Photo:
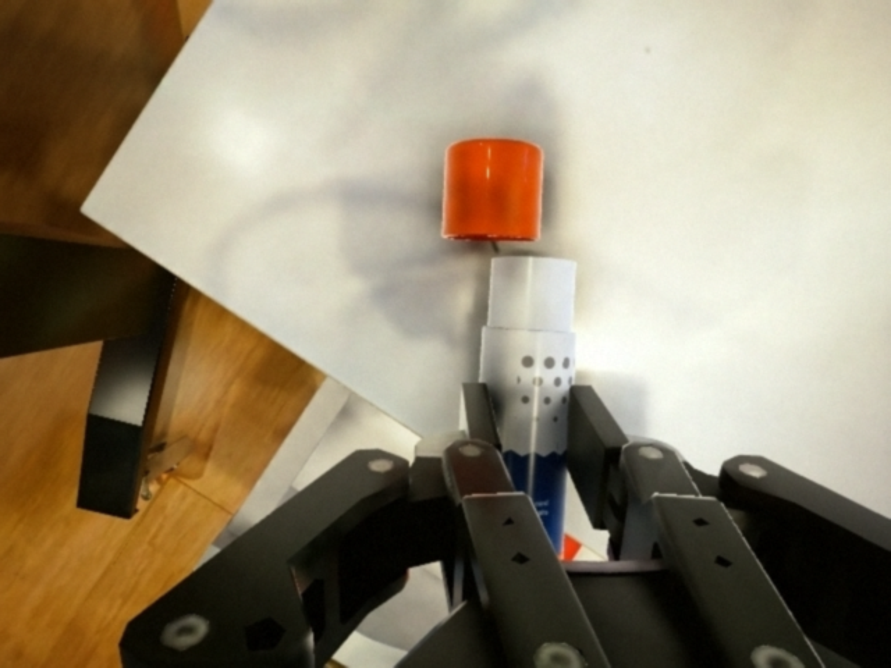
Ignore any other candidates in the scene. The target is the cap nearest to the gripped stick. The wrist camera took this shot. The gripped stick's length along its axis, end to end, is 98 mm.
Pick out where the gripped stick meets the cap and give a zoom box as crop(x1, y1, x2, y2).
crop(370, 120, 790, 540)
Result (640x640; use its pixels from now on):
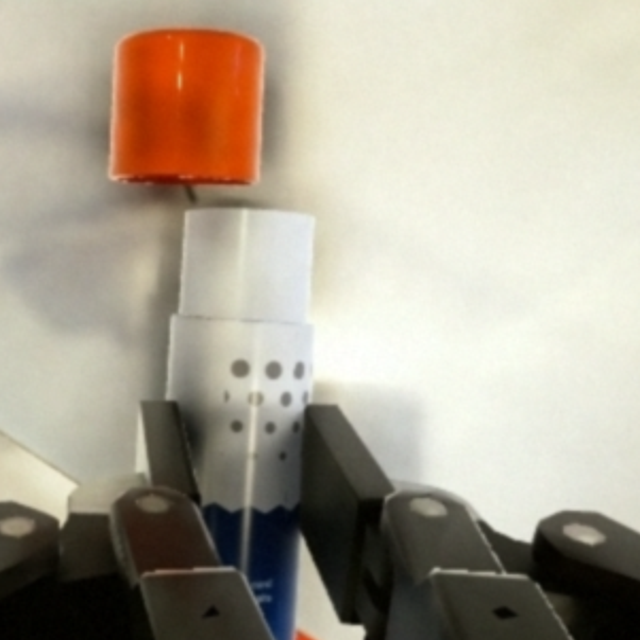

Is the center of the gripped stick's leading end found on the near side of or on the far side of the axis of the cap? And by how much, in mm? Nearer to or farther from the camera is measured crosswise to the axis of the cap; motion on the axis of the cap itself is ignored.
Can't tell exactly from this view: probably between 17 mm to the near side and 7 mm to the far side. A closer look or another angle would help.

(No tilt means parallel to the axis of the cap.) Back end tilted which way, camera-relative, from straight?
Toward the camera.

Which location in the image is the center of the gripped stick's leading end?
(249, 215)

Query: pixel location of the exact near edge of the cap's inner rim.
(181, 176)

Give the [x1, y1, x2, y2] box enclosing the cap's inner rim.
[116, 176, 252, 185]

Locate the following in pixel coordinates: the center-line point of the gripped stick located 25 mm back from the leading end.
(241, 349)

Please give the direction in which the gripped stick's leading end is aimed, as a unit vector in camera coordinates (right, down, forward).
[0.06, -1.00, -0.03]

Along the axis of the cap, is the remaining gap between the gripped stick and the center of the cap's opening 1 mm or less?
no

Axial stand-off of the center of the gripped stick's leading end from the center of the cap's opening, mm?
6 mm

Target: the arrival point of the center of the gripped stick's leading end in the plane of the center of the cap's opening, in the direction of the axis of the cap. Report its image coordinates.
(250, 184)

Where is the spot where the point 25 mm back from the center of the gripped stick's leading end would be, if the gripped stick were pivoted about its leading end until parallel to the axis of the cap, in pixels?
(242, 349)

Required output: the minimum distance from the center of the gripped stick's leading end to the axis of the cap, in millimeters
13
